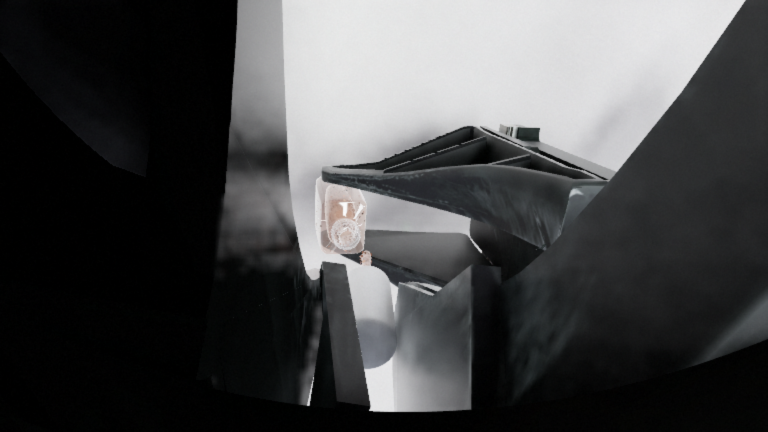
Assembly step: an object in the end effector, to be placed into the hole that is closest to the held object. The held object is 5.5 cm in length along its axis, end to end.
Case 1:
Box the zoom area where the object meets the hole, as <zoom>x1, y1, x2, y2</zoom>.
<zoom>320, 200, 420, 300</zoom>
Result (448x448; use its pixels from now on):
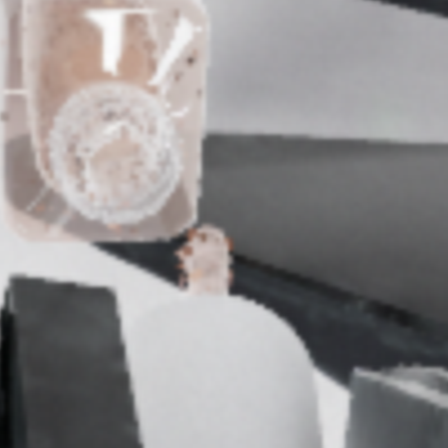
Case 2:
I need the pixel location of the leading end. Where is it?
(205, 245)
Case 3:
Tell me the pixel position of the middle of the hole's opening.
(121, 172)
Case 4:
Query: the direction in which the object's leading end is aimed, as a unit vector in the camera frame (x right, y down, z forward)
[-0.04, -0.32, 0.95]
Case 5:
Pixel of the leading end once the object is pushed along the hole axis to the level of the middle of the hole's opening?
(166, 144)
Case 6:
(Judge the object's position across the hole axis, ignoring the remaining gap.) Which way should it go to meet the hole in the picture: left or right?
Left
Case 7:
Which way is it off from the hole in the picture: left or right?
Right
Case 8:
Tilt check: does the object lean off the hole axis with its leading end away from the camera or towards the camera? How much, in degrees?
Away, 4 deg
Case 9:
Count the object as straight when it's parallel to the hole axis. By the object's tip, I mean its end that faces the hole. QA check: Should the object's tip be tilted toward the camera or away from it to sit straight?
The tip should be tilted 4° toward the camera.
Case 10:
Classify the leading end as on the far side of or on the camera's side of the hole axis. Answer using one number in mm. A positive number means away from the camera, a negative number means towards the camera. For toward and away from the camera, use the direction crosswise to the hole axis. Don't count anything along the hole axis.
-1
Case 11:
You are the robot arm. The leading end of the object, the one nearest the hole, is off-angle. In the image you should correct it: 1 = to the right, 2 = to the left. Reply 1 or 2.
2
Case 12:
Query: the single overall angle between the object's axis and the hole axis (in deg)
9 deg
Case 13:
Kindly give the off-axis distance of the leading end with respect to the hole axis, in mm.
5 mm
